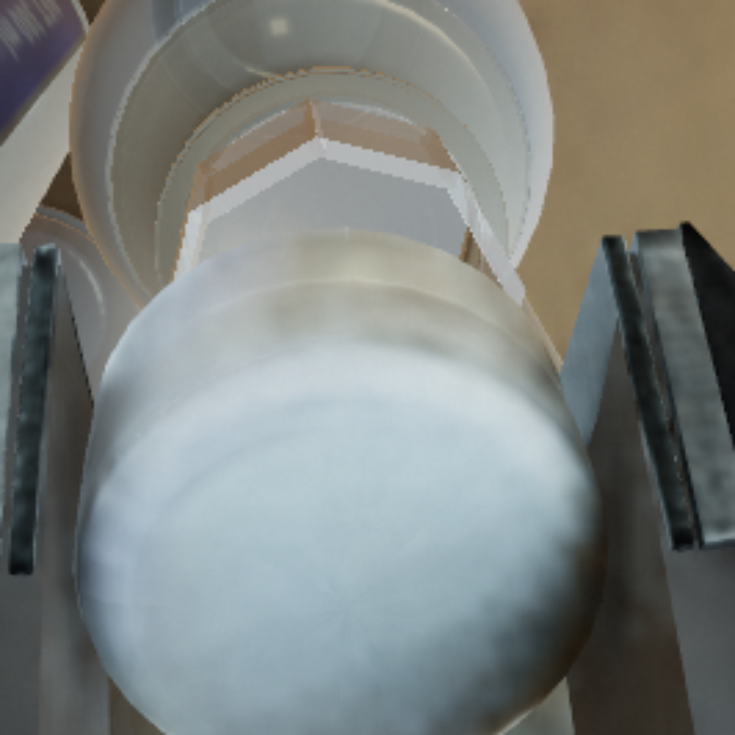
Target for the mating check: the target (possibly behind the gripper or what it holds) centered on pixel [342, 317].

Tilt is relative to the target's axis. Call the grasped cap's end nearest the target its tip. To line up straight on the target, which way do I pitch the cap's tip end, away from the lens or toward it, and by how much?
Away from the lens, 6°
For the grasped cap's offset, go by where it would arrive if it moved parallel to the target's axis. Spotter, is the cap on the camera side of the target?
No
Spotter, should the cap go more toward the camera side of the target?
Yes
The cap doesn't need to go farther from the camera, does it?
No, it doesn't.
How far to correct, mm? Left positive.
-2 mm
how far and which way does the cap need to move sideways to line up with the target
2 mm right
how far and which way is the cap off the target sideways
2 mm left
